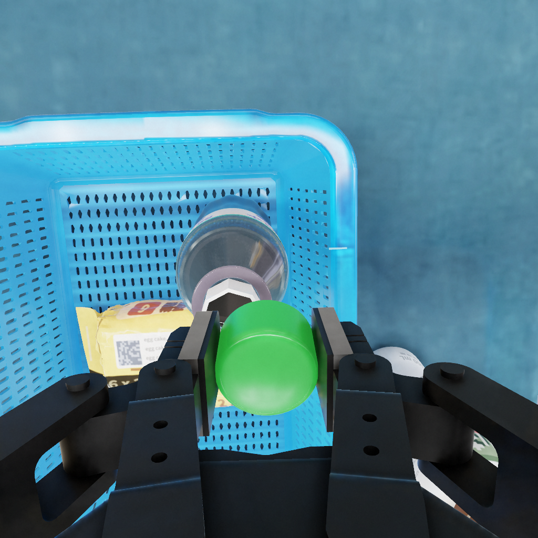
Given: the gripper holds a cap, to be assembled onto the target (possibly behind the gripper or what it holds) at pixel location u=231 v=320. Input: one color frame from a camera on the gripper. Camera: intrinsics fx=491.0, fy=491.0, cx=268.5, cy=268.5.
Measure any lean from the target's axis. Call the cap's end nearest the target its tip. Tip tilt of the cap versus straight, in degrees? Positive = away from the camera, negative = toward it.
-11°
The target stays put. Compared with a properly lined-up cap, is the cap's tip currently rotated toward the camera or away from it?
The tip is rotated 11° toward the camera.
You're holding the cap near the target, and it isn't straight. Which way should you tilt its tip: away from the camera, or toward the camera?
away
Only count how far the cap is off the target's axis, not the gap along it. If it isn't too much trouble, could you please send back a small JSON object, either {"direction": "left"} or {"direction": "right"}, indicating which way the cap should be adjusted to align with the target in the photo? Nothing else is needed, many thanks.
{"direction": "left"}
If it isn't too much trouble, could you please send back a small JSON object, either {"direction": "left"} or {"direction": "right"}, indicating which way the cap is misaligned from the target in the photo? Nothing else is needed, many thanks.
{"direction": "right"}
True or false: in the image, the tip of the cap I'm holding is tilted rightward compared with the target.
True
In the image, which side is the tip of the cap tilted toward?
Right
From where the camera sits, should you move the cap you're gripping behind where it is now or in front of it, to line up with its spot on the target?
Behind
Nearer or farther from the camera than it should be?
nearer
